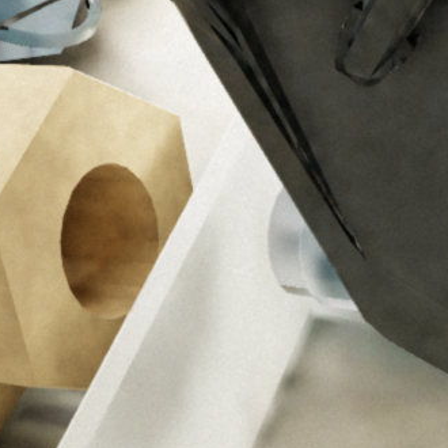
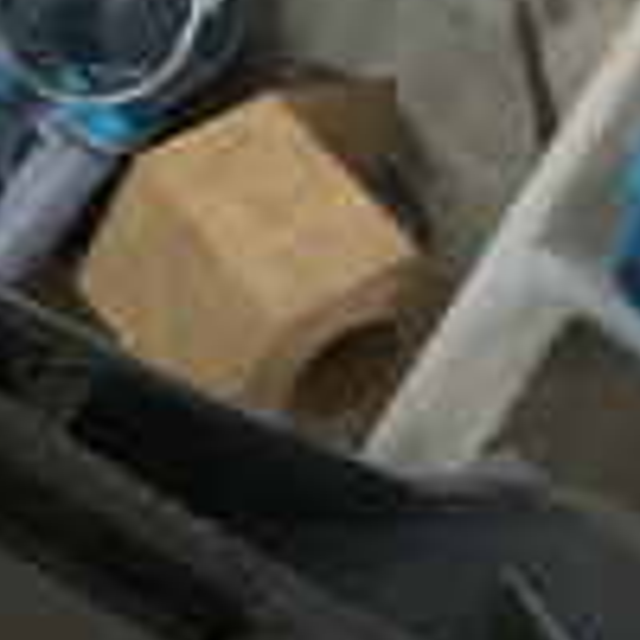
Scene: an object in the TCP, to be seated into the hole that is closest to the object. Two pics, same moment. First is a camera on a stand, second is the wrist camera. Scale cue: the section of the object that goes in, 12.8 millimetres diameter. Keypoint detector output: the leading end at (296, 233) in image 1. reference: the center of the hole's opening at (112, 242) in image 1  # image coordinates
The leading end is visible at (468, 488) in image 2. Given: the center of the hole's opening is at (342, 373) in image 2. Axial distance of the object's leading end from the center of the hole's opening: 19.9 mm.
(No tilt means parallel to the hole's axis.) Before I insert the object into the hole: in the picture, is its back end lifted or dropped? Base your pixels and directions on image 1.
Dropped
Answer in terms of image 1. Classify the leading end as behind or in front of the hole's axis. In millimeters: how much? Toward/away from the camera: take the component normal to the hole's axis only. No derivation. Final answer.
1.2 mm behind
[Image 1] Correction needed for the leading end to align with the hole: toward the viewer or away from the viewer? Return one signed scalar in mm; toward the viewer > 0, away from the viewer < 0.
1.2
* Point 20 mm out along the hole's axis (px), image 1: (290, 259)
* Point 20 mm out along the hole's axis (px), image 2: (459, 506)
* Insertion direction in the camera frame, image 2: [-0.65, -0.65, 0.38]
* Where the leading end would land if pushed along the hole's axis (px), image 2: (350, 355)
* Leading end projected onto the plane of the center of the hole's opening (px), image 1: (121, 217)
